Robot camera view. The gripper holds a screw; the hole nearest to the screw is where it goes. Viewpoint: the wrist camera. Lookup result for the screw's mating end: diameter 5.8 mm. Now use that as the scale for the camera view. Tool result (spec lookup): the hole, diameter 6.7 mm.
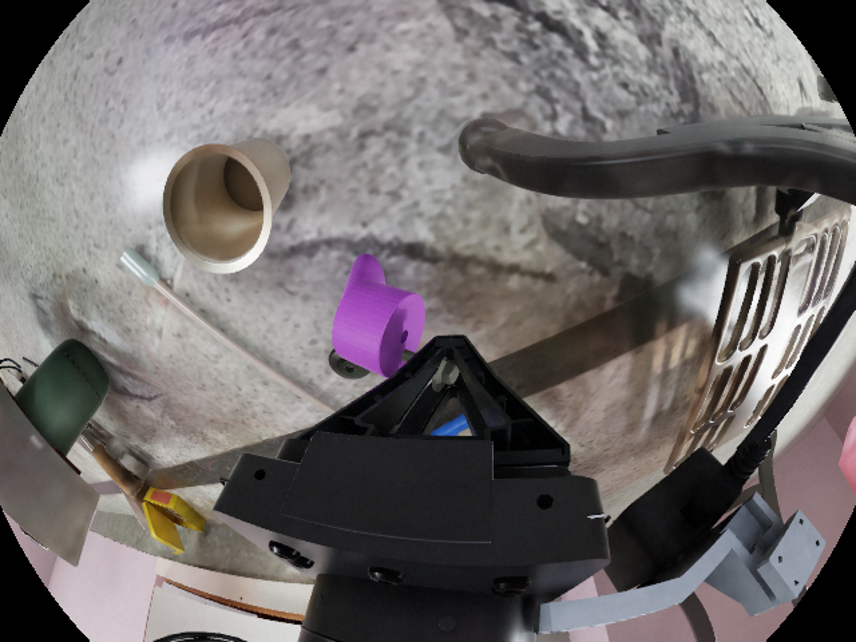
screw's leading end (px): (403, 354)
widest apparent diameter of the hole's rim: 14 px
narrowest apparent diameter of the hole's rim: 6 px
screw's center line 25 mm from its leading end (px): (451, 372)
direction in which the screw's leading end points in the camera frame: [-0.85, -0.27, 0.45]
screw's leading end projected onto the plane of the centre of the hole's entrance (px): (398, 352)
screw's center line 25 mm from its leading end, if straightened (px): (452, 373)

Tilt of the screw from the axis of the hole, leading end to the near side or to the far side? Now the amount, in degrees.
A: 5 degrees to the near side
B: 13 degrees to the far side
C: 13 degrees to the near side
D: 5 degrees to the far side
D

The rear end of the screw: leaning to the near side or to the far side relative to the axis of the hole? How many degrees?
near side, 5 degrees

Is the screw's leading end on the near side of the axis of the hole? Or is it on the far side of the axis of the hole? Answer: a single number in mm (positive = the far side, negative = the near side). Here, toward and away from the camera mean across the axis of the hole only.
0

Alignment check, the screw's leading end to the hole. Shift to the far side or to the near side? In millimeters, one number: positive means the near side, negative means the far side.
0

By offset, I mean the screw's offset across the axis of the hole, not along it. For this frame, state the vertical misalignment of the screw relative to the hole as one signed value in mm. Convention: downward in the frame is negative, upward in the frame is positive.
-8 mm
